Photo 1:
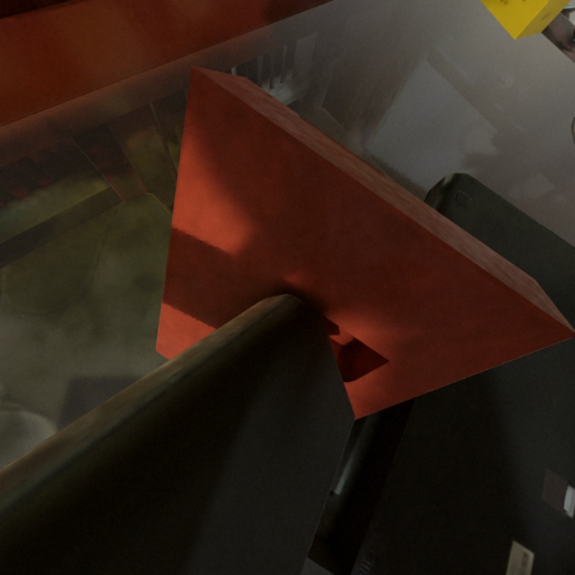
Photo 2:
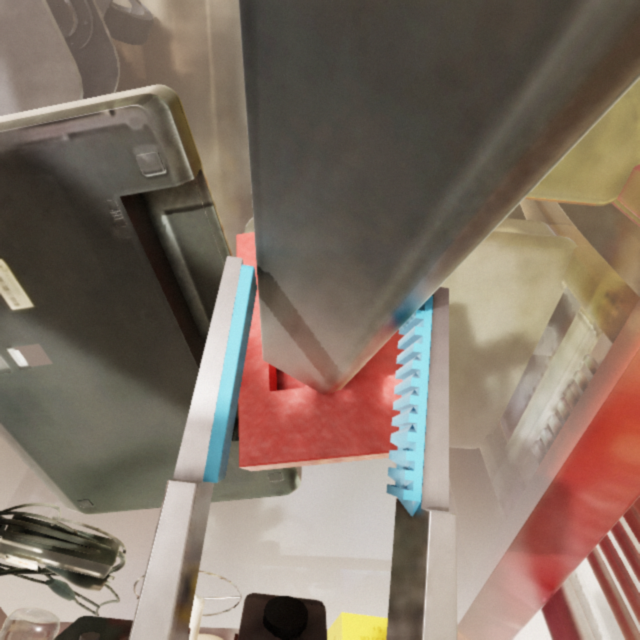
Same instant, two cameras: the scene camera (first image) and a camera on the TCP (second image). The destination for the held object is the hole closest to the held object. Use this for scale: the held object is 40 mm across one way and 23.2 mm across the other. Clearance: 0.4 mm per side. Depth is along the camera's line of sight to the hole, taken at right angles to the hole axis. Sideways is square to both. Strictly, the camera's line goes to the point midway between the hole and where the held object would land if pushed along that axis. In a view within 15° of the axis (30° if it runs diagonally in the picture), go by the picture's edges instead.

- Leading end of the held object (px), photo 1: (300, 356)
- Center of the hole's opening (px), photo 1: (313, 341)
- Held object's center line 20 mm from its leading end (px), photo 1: (260, 406)
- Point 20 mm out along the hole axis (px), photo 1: (292, 395)
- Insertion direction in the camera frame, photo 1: [0.37, -0.55, 0.75]
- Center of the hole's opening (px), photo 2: (308, 363)
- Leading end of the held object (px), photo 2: (310, 360)
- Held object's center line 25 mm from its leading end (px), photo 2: (315, 348)
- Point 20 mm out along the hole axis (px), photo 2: (301, 351)
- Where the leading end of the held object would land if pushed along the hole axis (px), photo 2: (313, 365)
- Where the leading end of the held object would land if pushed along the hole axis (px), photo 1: (309, 334)
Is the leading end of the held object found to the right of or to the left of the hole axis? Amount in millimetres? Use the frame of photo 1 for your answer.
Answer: Left, 2.0 mm
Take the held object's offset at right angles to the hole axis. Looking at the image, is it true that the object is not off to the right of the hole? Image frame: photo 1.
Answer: Yes
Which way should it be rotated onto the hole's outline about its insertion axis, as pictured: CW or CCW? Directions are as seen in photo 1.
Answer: CCW
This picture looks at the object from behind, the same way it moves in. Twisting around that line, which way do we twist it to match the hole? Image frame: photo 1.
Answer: Counterclockwise.
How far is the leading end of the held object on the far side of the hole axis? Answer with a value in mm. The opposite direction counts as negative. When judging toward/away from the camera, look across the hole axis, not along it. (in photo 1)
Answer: -2.1
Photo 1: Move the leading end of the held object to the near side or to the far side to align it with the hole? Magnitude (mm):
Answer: Far side, 2.1 mm
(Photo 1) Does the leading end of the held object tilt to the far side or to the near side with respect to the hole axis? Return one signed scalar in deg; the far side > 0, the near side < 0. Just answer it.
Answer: 10
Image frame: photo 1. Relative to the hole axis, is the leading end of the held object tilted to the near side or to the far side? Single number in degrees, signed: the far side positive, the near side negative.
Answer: 10
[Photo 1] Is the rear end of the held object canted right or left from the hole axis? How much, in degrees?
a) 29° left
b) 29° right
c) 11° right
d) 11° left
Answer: d
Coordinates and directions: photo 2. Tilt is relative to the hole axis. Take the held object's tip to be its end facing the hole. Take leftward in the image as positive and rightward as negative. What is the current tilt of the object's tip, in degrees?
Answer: 10°
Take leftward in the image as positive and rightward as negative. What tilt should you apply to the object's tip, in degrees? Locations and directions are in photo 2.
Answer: -10°
